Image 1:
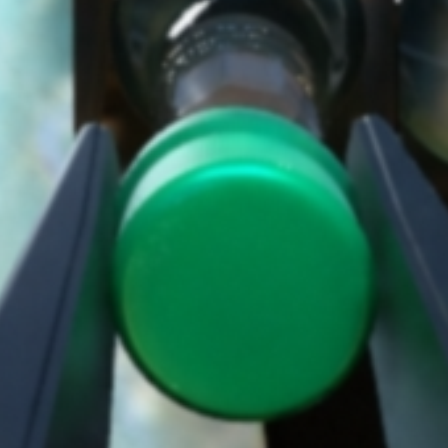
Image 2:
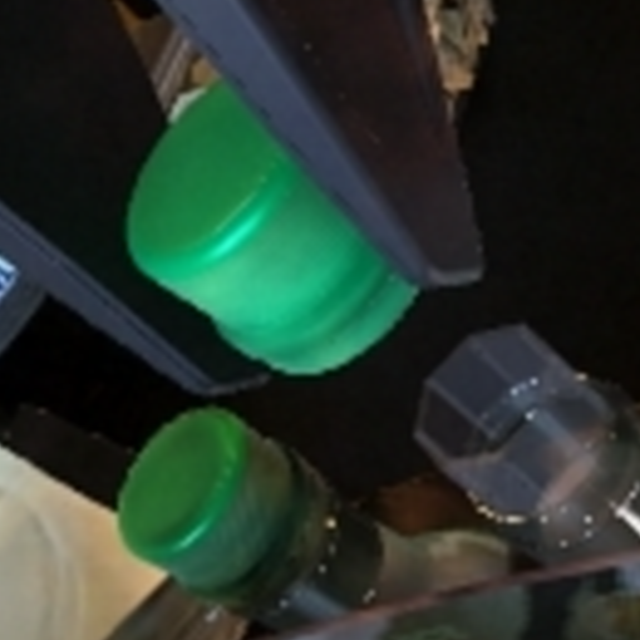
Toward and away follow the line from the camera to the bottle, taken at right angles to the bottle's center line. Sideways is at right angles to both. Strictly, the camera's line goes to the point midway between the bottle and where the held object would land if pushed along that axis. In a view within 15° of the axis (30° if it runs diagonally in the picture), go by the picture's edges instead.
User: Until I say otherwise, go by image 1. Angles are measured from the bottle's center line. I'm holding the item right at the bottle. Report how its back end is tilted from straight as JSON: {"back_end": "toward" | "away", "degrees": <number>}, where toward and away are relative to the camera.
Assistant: {"back_end": "toward", "degrees": 2}
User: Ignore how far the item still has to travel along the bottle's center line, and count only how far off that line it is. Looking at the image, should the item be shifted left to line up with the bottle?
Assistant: No
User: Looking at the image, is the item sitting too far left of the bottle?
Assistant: Yes
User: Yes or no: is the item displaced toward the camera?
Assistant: Yes
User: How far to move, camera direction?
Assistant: 1.5 mm away from the camera.
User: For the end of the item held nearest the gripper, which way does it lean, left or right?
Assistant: right
